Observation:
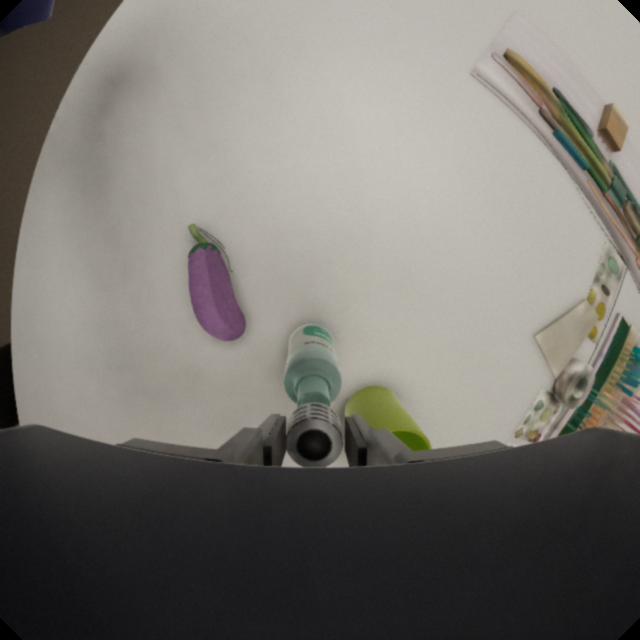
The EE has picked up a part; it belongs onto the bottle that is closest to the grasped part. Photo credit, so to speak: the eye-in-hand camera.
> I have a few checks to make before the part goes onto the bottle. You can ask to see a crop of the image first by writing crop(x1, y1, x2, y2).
crop(240, 360, 380, 500)
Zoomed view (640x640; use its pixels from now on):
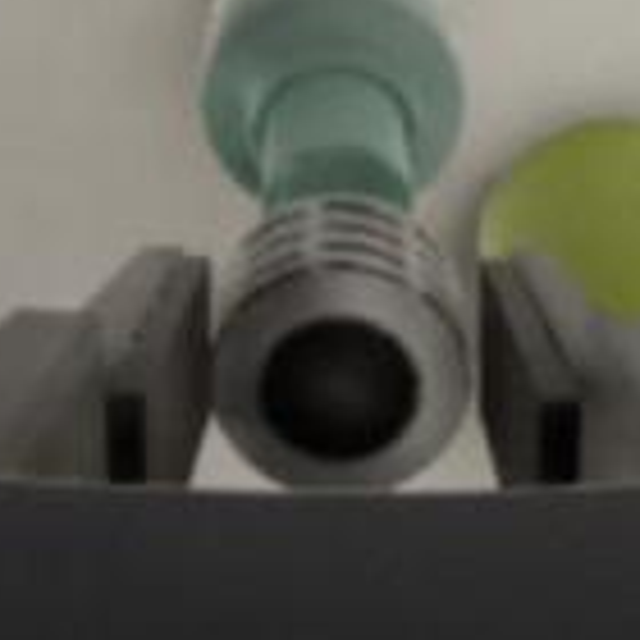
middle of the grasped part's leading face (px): [339, 308]
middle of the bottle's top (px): [337, 209]
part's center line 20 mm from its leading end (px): [339, 377]
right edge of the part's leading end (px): [461, 303]
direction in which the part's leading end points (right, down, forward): [-0.02, 0.00, 1.00]
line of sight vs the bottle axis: 31 degrees
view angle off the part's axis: 20 degrees
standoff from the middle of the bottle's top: 29.7 mm
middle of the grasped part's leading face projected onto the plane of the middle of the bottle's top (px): [334, 178]
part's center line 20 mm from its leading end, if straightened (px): [343, 420]
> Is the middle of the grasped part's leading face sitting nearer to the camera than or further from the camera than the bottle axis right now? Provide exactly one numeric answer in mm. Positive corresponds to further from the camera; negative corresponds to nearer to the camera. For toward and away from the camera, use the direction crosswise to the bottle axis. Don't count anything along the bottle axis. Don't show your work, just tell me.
-4.8
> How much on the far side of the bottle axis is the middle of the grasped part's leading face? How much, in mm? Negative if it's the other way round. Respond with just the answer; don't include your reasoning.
-4.8
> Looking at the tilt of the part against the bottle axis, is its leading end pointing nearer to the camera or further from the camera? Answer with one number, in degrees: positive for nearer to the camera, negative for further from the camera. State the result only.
-15
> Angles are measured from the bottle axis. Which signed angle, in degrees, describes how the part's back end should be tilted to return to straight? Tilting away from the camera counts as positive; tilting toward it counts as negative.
+15°
